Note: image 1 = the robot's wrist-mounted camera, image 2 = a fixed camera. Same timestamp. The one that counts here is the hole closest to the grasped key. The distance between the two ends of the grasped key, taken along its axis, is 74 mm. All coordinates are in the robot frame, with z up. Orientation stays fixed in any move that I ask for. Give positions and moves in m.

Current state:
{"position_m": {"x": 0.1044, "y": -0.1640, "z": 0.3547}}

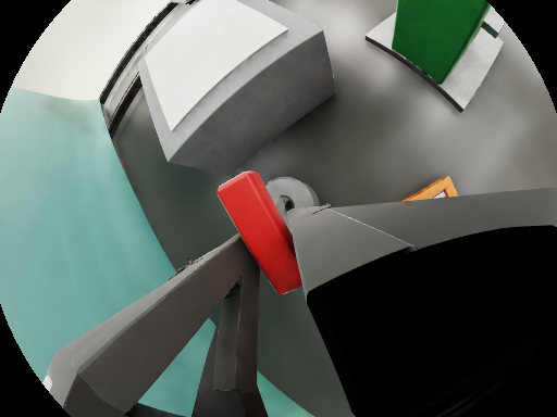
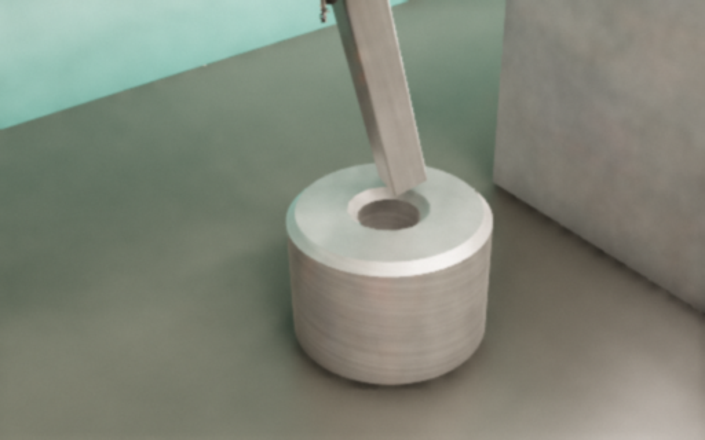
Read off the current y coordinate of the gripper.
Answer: -0.1640 m
